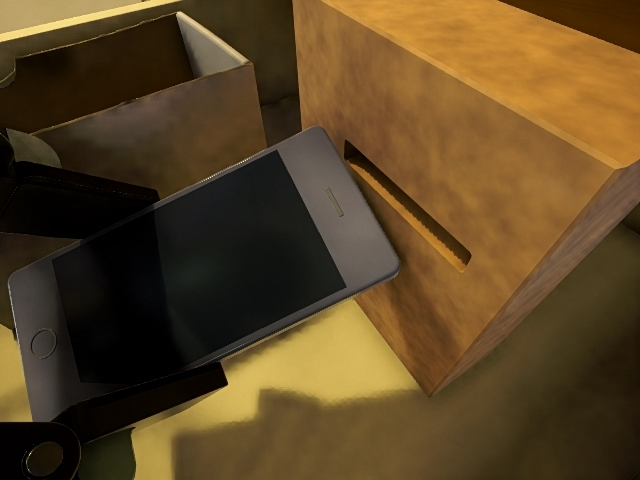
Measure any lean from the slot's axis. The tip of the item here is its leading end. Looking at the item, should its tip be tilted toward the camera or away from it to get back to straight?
away

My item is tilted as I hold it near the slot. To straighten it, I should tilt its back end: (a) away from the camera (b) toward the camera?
b

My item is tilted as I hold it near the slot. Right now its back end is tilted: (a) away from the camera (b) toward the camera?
a

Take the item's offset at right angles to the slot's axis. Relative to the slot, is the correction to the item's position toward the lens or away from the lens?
Toward the lens

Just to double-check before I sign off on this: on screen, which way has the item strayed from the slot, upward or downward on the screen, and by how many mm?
Upward, 5 mm
